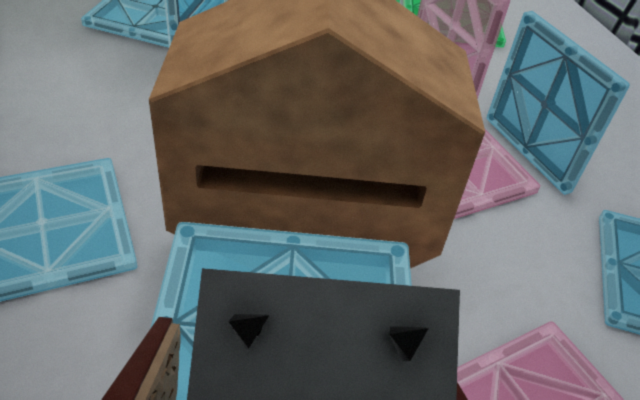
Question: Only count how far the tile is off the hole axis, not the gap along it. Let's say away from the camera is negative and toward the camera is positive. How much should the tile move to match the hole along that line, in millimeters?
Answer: +3 mm

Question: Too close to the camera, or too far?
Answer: Too far.

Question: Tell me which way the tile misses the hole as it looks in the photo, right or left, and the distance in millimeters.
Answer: Left, 4 millimeters
